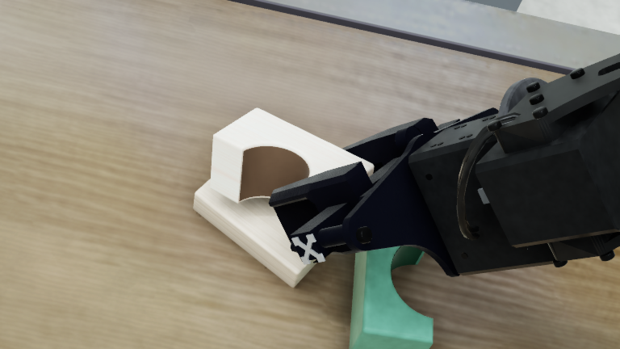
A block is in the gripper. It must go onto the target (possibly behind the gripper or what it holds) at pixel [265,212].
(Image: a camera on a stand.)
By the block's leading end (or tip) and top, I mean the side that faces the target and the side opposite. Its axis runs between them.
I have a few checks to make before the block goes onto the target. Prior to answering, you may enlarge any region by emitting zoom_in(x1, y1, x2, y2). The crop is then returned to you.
zoom_in(150, 30, 420, 300)
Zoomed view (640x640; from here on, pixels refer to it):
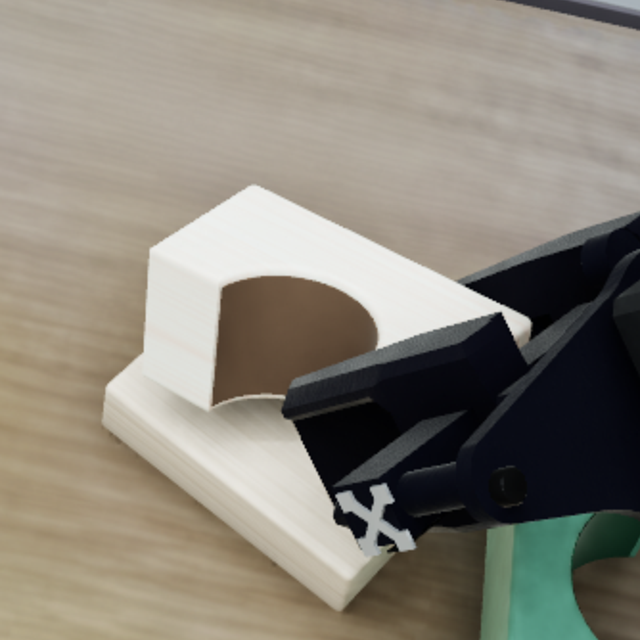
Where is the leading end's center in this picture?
(325, 414)
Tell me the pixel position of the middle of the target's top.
(274, 432)
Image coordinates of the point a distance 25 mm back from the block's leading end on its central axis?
(339, 299)
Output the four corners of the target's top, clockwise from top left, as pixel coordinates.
(101, 385), (203, 294), (446, 479), (350, 582)
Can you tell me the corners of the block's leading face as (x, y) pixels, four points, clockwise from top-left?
(142, 379), (240, 310), (510, 450), (420, 532)
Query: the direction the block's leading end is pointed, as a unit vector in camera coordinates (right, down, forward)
[-0.12, 0.80, 0.59]
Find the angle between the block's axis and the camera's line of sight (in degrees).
51°
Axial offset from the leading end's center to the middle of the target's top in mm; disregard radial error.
13 mm
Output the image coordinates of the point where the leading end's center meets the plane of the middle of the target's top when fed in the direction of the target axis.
(314, 451)
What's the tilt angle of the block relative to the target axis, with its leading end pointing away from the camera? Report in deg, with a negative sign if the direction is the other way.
-18
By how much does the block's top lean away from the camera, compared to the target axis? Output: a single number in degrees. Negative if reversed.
+18
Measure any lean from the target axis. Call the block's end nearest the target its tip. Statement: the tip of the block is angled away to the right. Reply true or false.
true
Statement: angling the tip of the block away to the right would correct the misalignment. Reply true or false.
false
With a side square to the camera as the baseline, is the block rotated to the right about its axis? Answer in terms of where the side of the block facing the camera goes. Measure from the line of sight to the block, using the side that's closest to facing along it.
No
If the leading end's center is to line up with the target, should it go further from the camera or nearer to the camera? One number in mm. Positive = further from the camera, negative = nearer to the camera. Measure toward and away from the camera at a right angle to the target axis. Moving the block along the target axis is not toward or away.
+2
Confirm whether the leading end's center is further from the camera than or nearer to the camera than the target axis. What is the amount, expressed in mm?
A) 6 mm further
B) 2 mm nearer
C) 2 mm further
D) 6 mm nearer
B
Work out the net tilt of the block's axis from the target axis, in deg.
19°
